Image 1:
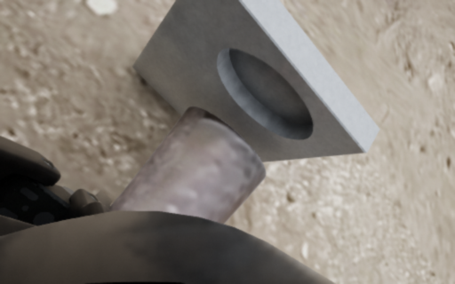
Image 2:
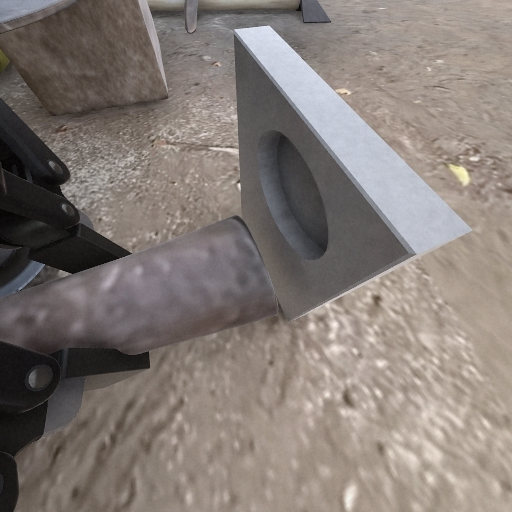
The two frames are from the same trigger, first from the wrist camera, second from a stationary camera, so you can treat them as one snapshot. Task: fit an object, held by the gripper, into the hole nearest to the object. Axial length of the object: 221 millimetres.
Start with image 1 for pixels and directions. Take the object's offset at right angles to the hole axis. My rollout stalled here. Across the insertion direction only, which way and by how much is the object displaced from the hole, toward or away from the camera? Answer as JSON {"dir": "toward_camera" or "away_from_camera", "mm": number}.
{"dir": "away_from_camera", "mm": 34}
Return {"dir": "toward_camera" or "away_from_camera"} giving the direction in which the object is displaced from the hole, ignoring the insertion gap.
{"dir": "away_from_camera"}
